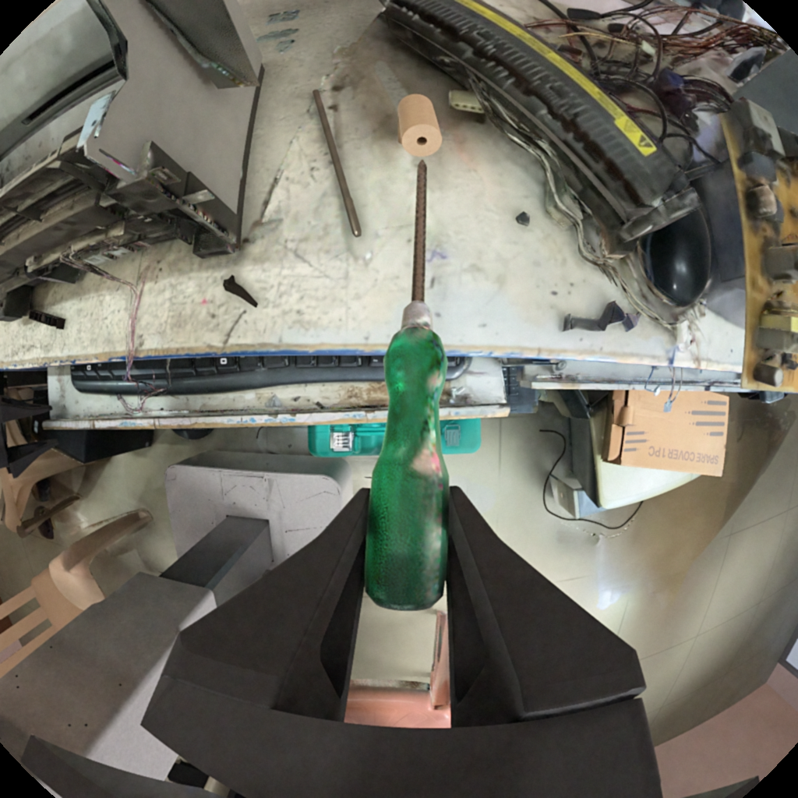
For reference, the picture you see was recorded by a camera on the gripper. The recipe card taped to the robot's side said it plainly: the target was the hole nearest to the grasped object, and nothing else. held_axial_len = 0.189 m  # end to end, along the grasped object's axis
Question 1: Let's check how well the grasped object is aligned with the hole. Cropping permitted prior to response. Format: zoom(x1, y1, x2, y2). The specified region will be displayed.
zoom(370, 110, 470, 210)
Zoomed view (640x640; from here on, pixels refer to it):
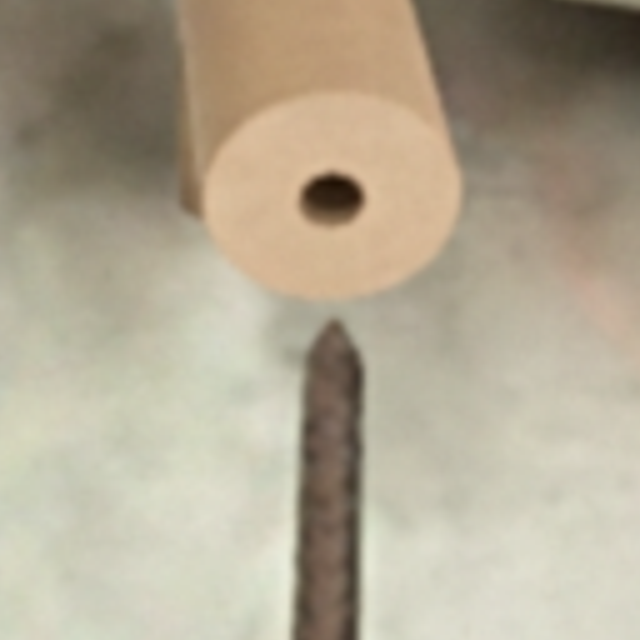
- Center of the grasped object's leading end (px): (333, 325)
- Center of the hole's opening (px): (331, 200)
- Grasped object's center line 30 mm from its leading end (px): (328, 557)
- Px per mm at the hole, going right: 11.9
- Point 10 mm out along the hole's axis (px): (342, 257)
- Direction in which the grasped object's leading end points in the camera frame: [0.05, -0.95, 0.31]
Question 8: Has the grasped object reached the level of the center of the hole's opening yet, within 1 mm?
No
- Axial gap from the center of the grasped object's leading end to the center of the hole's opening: 21 mm
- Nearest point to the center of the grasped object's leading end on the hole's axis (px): (356, 330)
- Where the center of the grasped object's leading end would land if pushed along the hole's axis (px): (310, 196)
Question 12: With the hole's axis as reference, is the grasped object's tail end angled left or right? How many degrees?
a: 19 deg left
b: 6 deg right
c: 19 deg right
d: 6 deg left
d
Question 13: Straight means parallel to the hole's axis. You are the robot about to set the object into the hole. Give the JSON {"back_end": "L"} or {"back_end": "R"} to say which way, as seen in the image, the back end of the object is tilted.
{"back_end": "L"}
